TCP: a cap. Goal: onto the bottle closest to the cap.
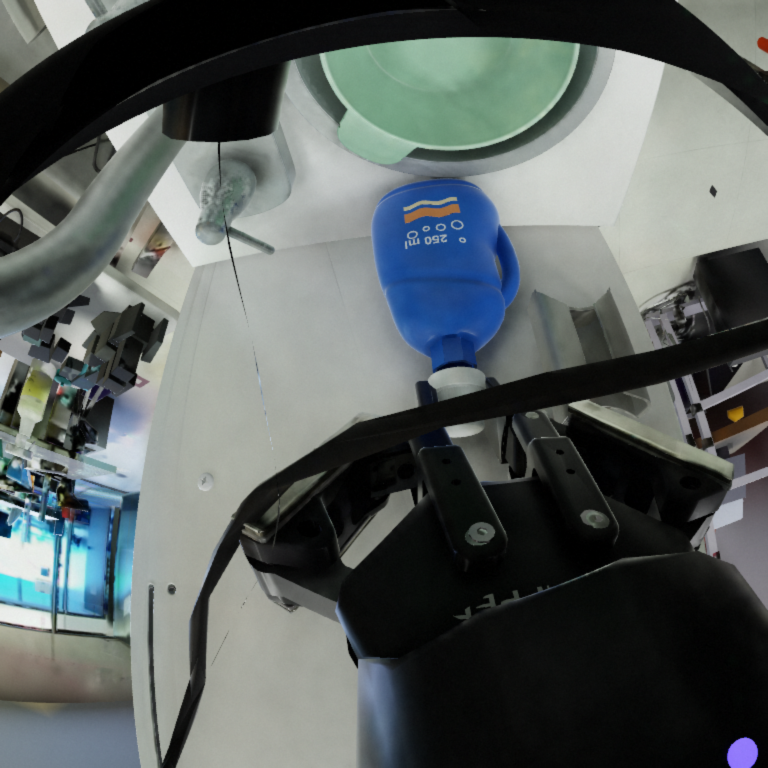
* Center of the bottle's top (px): (455,371)
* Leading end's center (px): (456,378)
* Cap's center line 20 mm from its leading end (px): (461,423)
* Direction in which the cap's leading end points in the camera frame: [-0.03, -0.91, 0.41]
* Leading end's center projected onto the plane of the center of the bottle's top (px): (455,375)
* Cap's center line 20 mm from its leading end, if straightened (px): (461,422)
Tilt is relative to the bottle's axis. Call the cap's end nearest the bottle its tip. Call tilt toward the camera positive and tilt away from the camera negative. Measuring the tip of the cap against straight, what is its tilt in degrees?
+3°
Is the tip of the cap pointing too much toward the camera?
Yes
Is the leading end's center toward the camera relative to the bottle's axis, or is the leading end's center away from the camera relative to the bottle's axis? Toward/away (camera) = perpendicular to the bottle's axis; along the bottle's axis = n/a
Away
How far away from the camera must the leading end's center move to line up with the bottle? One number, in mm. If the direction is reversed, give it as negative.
-4.0
